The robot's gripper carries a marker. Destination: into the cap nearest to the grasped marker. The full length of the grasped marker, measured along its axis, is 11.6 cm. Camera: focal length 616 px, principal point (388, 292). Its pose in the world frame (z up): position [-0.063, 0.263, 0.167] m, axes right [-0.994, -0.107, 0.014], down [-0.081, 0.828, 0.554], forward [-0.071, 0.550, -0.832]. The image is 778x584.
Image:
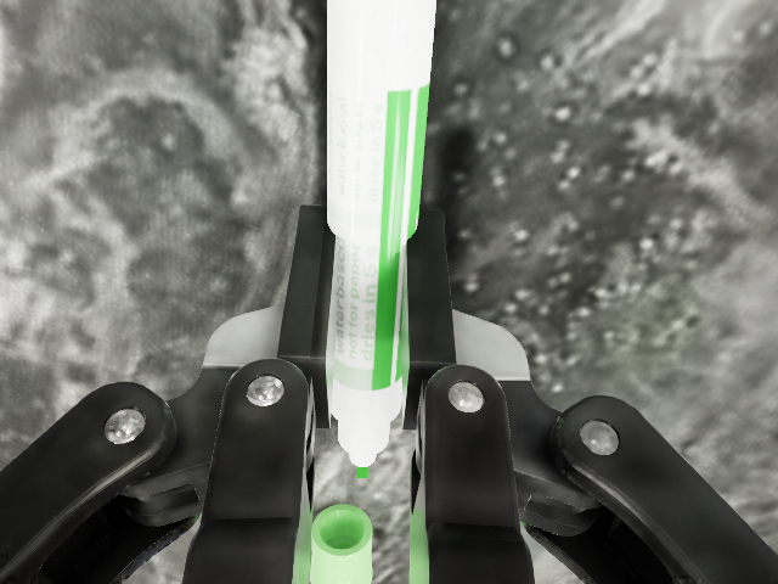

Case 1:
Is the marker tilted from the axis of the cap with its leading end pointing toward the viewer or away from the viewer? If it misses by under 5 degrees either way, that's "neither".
neither

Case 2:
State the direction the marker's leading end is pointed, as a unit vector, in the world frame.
[-0.06, 1.00, 0.01]

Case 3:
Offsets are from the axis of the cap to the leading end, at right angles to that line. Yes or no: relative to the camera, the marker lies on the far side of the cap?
No

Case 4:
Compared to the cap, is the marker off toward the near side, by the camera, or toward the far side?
Toward the near side, 4.9 mm.

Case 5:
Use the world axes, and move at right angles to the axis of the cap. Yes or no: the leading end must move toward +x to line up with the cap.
yes

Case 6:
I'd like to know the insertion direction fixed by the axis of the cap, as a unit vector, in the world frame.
[-0.06, 1.00, 0.01]

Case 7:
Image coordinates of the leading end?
(362, 473)

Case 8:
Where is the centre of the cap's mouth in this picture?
(342, 528)

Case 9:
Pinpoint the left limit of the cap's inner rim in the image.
(319, 528)

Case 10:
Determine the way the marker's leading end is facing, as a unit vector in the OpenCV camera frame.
[-0.05, 0.84, 0.54]

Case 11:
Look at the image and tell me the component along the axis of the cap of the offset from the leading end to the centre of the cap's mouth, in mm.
28.7 mm

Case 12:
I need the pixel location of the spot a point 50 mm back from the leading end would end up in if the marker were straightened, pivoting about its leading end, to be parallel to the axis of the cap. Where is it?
(368, 309)

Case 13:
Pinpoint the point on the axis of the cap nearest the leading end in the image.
(343, 458)
